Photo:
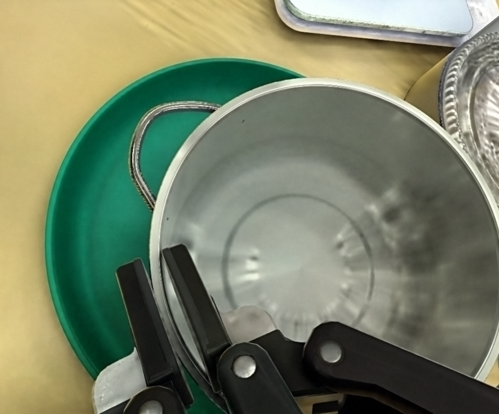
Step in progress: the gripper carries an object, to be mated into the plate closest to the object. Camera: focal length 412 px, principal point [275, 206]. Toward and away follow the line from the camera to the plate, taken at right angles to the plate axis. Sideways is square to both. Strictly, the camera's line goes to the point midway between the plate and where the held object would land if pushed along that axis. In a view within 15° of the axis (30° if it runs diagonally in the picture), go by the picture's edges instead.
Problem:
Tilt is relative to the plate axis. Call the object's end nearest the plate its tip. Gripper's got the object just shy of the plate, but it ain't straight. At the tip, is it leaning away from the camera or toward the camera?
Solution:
Away
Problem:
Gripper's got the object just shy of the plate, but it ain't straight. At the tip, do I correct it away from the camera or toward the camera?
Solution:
Toward
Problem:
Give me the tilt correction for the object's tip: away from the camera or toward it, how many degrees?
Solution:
Toward the camera, 9°
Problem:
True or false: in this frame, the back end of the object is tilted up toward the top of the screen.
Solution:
True
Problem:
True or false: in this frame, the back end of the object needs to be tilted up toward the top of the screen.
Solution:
False
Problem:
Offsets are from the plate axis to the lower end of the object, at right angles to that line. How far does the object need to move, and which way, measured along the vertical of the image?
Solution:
21 mm toward the top
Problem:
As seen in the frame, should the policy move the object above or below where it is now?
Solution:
Above
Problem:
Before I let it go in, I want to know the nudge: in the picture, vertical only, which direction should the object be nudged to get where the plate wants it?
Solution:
Up
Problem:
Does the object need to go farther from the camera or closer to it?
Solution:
Closer to the camera, by 1 mm.
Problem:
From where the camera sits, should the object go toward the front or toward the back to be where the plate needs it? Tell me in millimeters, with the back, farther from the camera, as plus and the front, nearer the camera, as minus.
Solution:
-1 mm
